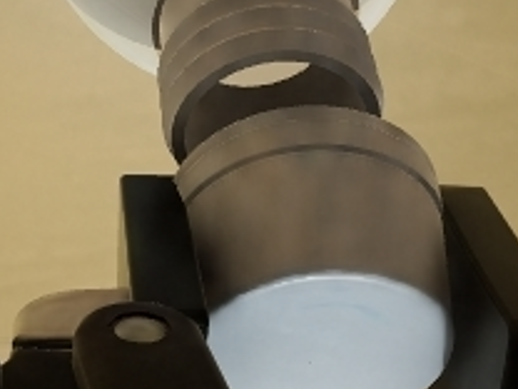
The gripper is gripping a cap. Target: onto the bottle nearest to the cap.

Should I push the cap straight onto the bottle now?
Not yet. Swing the cap's rear end 2.6° right, pivoting on its leading end. Shift the cap 1.4 mm left and 8.8 mm to the near side. Then push it straight on.
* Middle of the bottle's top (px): (275, 132)
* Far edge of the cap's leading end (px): (316, 286)
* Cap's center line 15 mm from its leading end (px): (313, 299)
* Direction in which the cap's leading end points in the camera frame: [-0.01, -0.73, 0.68]
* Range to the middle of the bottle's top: 16.5 cm
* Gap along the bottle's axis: 3.5 mm
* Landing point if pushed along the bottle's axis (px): (296, 182)
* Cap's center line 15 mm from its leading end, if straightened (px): (318, 295)
